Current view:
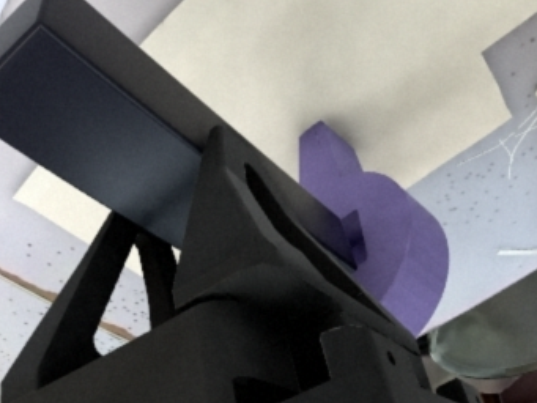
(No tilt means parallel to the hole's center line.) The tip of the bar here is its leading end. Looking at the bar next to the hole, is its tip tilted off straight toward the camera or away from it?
Its tip is tilted off away from the camera.
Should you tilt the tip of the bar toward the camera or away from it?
toward
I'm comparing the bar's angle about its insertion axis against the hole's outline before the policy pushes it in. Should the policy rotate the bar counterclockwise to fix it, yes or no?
No.
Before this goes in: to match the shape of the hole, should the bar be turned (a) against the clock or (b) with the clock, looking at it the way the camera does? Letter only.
b
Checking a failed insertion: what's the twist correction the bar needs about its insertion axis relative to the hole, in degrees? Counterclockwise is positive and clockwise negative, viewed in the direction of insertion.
-3°
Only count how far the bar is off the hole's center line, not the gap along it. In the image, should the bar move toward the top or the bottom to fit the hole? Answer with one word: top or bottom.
top
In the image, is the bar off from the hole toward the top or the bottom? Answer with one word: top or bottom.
bottom
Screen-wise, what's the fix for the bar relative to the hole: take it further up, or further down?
Take it further up on the screen.
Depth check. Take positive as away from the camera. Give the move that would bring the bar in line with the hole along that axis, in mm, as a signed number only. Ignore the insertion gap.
+3.9
